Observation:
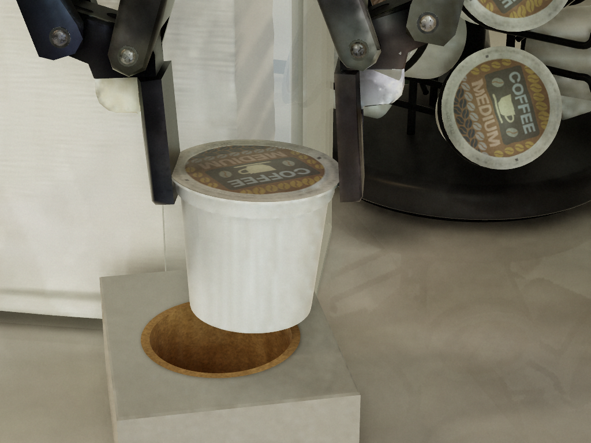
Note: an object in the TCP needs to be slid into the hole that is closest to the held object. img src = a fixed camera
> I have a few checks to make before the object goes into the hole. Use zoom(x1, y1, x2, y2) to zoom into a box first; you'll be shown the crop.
zoom(70, 140, 370, 440)
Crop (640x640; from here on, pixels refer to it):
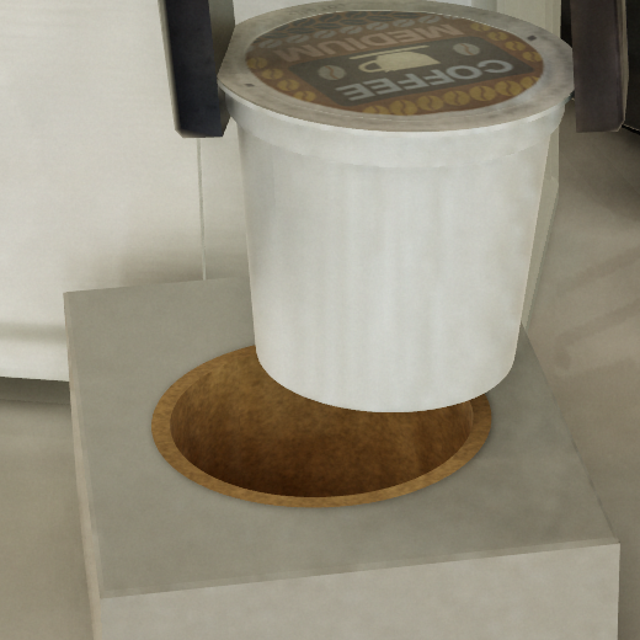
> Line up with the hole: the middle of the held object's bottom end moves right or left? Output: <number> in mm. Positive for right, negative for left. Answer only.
-9.2
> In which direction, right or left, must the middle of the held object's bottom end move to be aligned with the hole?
left
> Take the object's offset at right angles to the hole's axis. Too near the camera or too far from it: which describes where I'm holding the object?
Too far from it.
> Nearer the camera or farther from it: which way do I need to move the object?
Nearer the camera.
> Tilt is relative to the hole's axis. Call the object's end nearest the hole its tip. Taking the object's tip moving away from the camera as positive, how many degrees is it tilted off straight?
-2°
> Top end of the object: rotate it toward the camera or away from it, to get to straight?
Toward
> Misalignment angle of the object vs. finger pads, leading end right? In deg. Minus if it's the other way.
-6
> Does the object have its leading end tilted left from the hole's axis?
yes
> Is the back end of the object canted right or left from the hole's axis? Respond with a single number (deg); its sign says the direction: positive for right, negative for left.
+3
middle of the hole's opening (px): (322, 417)
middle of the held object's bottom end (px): (385, 354)
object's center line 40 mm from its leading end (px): (394, 92)
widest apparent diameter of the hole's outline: 302 px
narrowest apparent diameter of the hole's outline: 152 px
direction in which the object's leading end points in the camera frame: [-0.05, 0.92, 0.39]
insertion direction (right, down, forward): [0.00, 0.91, 0.42]
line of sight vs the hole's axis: 60 deg
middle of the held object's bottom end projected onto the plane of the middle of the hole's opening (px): (386, 410)
